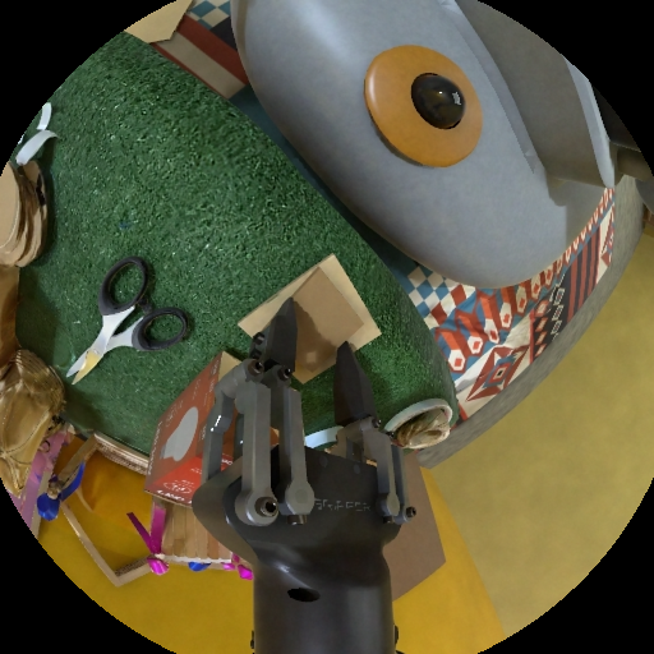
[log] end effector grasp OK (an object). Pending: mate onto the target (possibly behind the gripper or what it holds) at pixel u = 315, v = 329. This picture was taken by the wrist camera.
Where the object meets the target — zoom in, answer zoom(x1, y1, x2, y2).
zoom(170, 170, 410, 410)
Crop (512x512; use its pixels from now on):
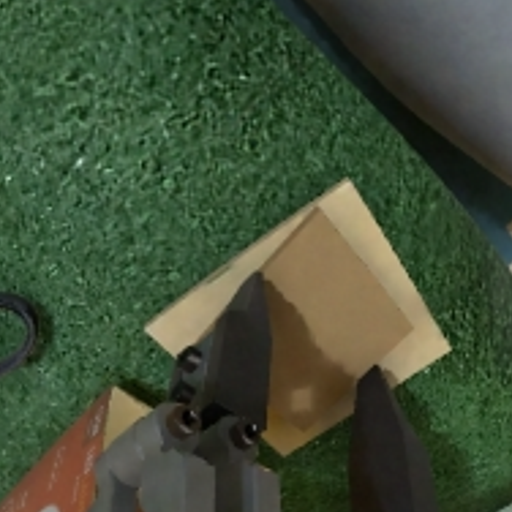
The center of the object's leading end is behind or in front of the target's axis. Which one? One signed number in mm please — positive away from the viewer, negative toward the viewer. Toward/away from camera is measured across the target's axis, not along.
-5.8
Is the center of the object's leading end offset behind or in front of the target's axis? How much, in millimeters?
In front, 5.8 mm
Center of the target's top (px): (311, 340)
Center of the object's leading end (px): (308, 328)
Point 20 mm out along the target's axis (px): (324, 379)
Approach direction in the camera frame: [-0.22, -0.54, 0.81]
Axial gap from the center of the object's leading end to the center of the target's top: 1.7 mm
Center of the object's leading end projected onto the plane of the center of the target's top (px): (307, 325)
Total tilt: 2°
